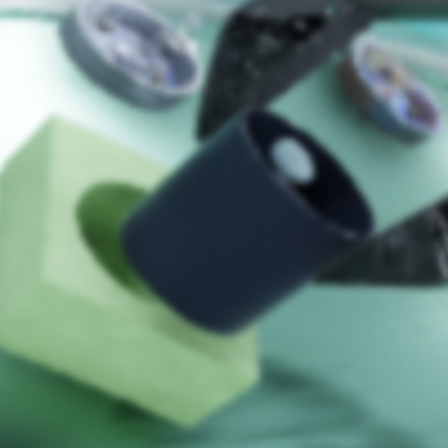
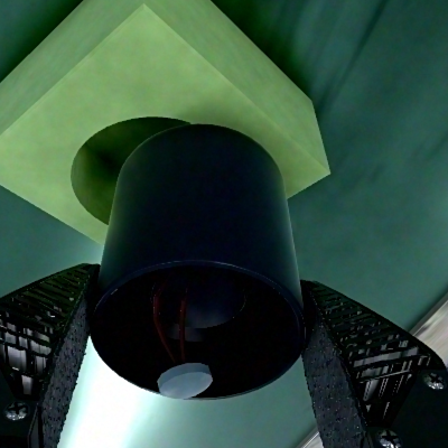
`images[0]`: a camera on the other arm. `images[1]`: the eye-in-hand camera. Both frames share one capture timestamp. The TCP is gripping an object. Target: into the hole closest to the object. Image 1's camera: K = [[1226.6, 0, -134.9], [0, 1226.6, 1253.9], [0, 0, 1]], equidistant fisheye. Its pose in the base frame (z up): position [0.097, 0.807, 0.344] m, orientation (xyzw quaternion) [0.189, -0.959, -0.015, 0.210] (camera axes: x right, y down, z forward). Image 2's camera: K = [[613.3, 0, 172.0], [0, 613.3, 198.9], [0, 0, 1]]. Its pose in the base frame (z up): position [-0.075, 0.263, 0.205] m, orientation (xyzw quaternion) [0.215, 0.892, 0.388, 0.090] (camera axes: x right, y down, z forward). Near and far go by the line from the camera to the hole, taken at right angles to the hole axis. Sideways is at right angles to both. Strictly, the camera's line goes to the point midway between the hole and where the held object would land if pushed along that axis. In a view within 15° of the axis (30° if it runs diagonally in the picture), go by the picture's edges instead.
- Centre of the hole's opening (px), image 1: [150, 245]
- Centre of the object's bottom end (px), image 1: [184, 273]
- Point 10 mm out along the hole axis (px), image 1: [165, 232]
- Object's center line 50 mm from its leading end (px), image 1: [275, 200]
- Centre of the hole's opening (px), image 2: [154, 182]
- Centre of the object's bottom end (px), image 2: [200, 192]
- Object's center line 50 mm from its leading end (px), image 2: [198, 290]
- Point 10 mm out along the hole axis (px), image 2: [154, 201]
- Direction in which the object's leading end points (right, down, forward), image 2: [0.05, -0.62, 0.78]
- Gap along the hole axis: 5.0 mm
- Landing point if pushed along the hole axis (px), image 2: [199, 183]
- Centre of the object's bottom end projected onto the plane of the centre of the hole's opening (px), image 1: [176, 280]
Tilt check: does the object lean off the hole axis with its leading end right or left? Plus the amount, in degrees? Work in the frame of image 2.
Right, 3 deg
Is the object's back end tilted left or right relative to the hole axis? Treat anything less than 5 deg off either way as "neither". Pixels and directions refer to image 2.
neither
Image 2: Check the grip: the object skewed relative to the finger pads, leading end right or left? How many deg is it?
0 deg
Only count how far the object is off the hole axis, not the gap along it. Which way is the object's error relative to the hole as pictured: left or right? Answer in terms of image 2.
Right
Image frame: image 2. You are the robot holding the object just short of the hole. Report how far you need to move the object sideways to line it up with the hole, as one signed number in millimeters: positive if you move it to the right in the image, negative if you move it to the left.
-17.1 mm
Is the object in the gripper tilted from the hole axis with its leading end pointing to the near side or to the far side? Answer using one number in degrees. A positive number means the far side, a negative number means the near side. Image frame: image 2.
+8
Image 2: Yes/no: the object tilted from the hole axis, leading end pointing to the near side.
No
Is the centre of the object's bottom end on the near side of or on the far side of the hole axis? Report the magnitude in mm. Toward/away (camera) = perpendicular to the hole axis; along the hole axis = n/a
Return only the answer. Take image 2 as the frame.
Far side, 0.9 mm
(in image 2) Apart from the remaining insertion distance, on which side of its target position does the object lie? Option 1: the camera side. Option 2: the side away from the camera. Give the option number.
2
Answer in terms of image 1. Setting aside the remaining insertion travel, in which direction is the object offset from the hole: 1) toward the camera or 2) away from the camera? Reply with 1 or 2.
1
